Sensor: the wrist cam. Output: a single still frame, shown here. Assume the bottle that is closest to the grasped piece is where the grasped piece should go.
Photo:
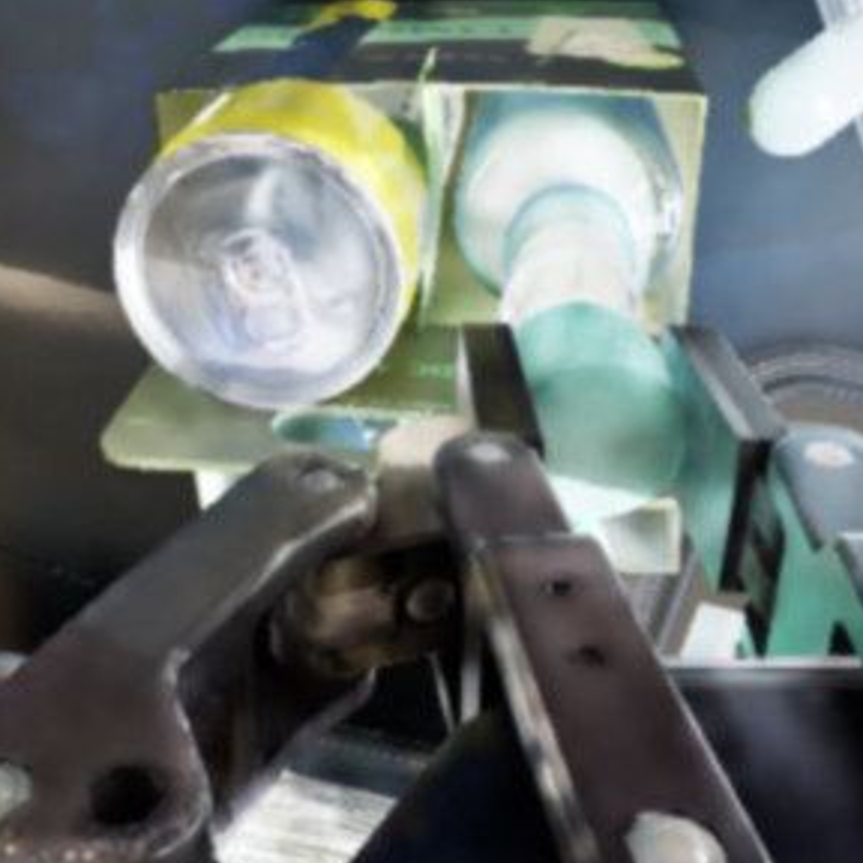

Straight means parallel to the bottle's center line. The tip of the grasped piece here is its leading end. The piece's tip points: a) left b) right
a
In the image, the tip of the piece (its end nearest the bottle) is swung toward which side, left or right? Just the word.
left
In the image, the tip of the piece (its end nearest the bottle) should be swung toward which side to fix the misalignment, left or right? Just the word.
right
